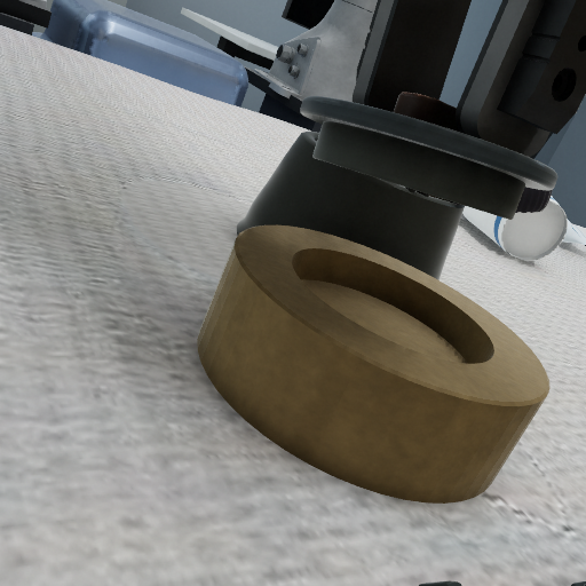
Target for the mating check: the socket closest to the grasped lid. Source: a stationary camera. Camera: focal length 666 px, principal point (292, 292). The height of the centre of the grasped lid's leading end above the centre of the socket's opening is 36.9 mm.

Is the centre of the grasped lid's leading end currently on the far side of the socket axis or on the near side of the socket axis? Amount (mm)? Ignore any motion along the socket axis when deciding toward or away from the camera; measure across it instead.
33.1 mm to the near side
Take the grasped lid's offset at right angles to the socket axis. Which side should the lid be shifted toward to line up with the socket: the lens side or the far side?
the far side
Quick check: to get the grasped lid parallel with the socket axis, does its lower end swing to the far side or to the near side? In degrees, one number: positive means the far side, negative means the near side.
8
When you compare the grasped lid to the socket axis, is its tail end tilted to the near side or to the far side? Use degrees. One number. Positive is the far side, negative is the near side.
8
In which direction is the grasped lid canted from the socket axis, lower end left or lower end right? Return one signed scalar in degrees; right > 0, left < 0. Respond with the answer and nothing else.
7
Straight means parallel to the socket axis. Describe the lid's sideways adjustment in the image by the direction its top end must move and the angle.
Right, 7°
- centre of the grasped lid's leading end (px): (410, 188)
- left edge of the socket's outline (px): (295, 253)
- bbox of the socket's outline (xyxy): [291, 248, 494, 363]
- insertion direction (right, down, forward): [-0.38, 0.86, 0.34]
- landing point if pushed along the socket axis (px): (346, 319)
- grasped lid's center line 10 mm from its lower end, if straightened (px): (429, 149)
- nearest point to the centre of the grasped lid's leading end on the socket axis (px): (449, 188)
